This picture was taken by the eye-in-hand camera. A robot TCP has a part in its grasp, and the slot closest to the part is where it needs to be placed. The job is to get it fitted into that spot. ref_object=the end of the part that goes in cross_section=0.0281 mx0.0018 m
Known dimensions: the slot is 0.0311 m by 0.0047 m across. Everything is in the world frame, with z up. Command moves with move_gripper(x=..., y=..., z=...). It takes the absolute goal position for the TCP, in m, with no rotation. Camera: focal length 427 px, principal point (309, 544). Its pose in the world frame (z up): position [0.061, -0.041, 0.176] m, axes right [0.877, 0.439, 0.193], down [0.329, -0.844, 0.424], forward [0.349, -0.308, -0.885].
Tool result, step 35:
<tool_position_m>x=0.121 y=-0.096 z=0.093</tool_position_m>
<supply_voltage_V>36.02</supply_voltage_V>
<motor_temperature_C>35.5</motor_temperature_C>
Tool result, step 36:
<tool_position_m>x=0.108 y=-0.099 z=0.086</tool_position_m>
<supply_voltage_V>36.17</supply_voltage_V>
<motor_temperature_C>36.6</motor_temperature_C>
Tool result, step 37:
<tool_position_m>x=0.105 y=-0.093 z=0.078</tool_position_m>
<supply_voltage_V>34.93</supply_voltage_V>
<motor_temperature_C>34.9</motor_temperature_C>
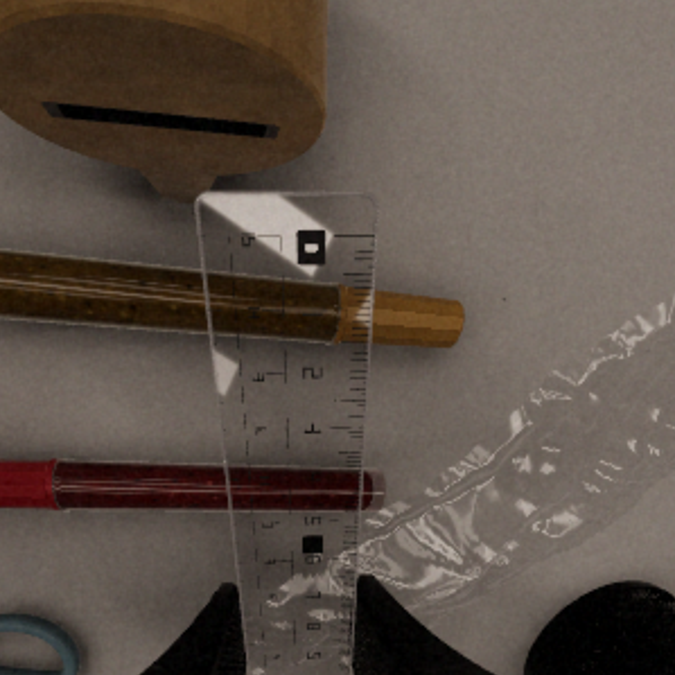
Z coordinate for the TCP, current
0.078
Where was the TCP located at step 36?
x=0.108 y=-0.099 z=0.086
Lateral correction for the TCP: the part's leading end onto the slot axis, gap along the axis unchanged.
move_gripper(x=0.090, y=-0.101, z=0.066)
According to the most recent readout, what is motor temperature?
34.9 C
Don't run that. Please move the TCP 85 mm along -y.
move_gripper(x=0.105, y=-0.178, z=0.078)
